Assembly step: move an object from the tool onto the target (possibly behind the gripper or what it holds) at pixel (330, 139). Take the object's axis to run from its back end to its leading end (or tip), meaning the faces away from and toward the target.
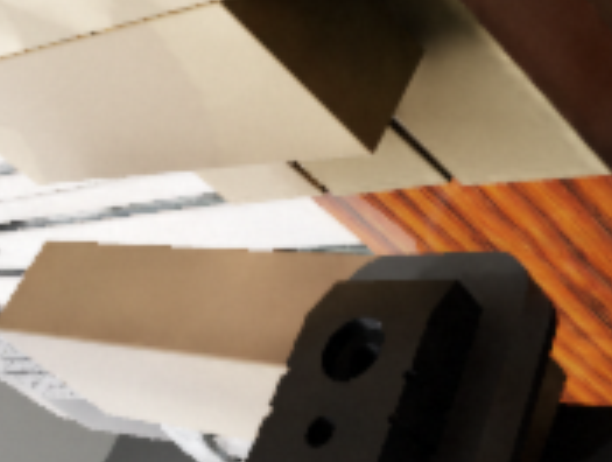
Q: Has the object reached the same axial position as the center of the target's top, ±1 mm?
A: no
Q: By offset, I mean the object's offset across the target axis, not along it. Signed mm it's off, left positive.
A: -4.0 mm
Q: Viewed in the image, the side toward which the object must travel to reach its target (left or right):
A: Left
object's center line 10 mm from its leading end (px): (247,368)
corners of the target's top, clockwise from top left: (211,86), (339,70), (452,192), (323,195)
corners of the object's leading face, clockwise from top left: (44,238), (469,257), (570,375), (154,328)
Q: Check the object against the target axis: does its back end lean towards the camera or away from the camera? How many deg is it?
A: 1° towards
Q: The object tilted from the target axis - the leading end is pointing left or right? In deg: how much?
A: 1° left
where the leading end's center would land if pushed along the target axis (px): (352,159)
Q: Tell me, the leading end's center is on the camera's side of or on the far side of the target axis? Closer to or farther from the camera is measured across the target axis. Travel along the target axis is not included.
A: far side
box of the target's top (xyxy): [211, 70, 452, 195]
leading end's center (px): (280,299)
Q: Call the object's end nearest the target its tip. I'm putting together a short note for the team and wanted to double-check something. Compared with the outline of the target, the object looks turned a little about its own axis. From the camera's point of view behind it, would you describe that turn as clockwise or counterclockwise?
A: Clockwise
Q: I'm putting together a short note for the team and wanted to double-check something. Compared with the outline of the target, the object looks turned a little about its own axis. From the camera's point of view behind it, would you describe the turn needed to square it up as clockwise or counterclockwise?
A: Counterclockwise
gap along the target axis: 22.5 mm
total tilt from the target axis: 2°
